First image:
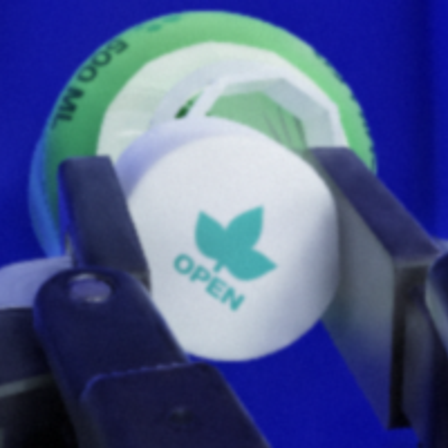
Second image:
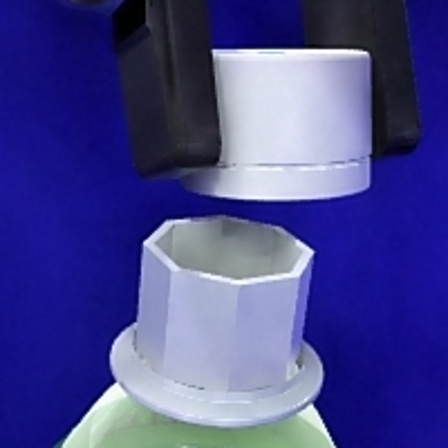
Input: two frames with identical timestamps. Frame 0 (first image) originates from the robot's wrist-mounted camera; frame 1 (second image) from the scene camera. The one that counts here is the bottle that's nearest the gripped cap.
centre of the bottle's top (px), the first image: (266, 145)
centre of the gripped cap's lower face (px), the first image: (200, 217)
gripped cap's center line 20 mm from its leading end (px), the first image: (229, 247)
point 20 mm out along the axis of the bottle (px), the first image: (298, 133)
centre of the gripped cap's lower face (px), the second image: (274, 184)
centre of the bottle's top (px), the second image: (230, 247)
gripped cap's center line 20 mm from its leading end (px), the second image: (275, 56)
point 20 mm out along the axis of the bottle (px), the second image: (244, 114)
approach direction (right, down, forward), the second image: [-0.11, 0.93, 0.34]
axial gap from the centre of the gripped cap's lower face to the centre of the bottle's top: 5 mm
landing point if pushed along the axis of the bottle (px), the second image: (271, 215)
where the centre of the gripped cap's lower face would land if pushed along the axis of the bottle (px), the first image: (194, 218)

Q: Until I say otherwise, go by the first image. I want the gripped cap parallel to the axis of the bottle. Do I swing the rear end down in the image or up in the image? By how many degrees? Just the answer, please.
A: up, 12.0°

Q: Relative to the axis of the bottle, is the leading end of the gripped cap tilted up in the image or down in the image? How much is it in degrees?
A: up, 12.0°

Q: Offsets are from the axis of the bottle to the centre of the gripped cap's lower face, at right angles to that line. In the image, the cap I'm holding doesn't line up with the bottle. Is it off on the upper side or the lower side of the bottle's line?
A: lower

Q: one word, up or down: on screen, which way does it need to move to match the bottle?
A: up
